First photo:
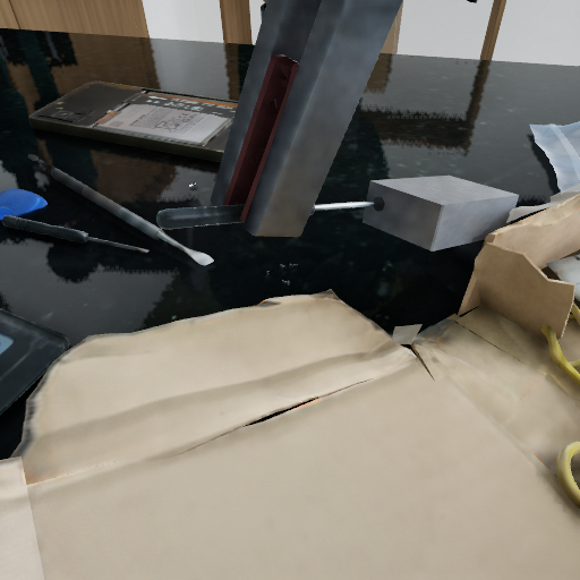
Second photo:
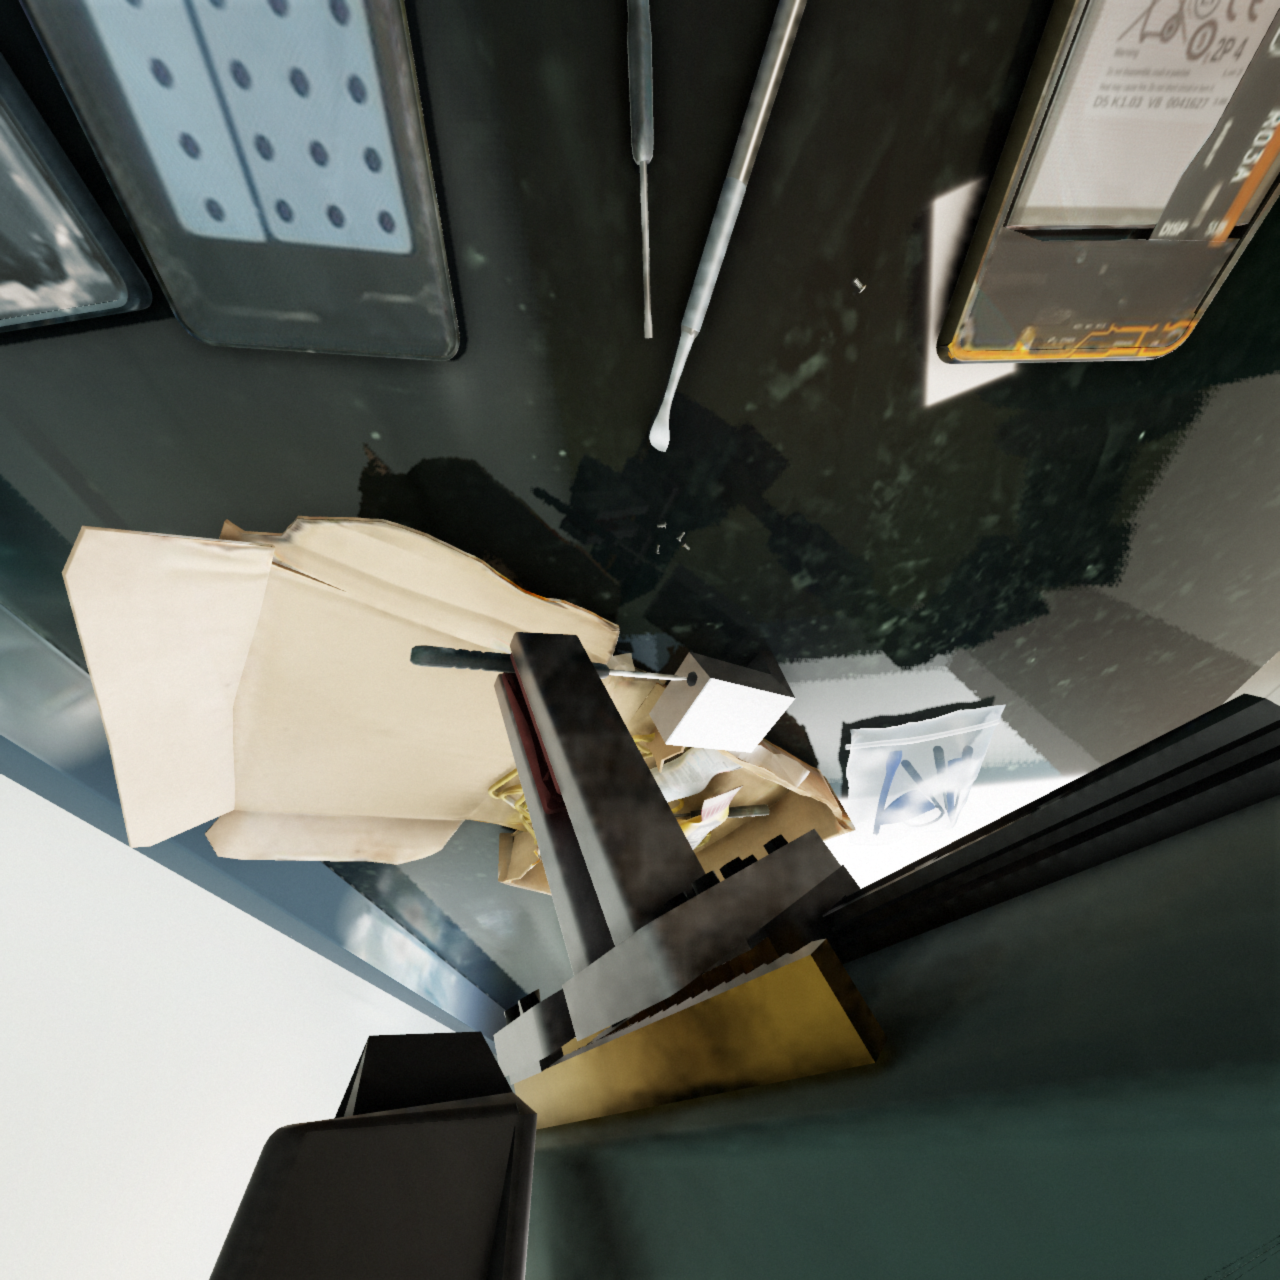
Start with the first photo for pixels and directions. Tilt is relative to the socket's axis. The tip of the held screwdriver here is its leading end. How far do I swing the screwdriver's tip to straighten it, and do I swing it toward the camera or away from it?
6°, toward the camera
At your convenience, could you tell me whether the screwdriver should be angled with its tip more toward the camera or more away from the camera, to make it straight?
Toward
